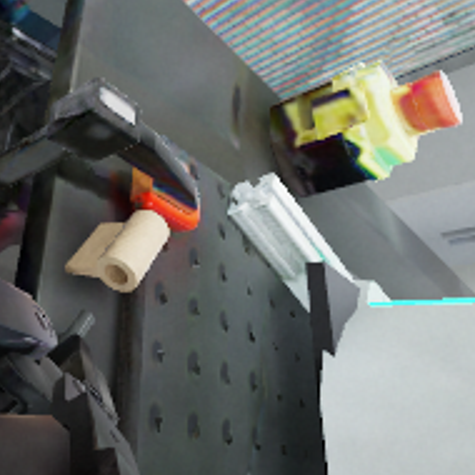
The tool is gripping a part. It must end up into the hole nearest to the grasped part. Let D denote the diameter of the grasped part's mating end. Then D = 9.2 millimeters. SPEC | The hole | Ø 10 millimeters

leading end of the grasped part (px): (88, 314)
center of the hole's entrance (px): (116, 274)
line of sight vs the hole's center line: 51°
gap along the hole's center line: 22.1 mm
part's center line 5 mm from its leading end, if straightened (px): (81, 324)
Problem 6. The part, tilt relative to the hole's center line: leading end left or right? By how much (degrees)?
Hard to tell from this view: probably between 19° left and 13° right. A closer look or another angle would help.
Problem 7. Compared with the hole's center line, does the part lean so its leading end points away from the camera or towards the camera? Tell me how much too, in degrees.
Hard to tell from this view: probably between 31° towards and 0°. A closer look or another angle would help.
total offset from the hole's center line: 0.3 mm
